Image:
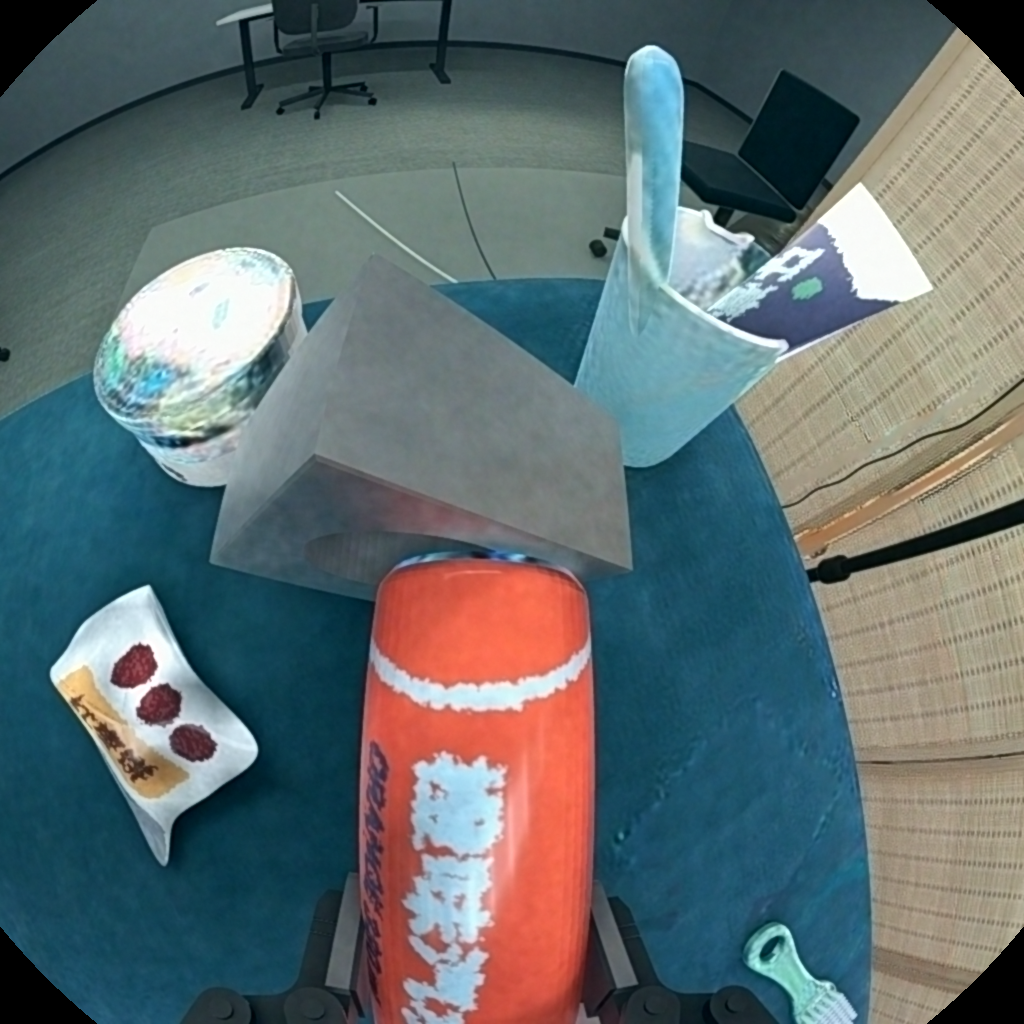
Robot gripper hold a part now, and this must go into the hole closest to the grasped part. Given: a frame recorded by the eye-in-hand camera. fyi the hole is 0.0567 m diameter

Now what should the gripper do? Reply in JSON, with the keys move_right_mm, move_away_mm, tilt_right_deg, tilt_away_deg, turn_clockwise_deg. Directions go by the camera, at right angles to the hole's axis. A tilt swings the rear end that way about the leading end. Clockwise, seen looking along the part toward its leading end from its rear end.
{"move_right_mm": -19.9, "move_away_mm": -0.5, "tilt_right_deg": 1, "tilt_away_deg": 2, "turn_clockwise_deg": 0}

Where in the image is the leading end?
[483, 581]

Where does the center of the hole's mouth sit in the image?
[408, 567]

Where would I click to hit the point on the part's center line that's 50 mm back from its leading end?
[477, 772]

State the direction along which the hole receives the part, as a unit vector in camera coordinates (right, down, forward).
[0.01, -0.93, 0.37]

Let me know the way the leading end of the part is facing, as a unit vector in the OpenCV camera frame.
[0.02, -0.91, 0.41]

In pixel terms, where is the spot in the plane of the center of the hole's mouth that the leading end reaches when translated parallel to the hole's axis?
[483, 572]

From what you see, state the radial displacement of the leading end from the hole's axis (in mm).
20 mm
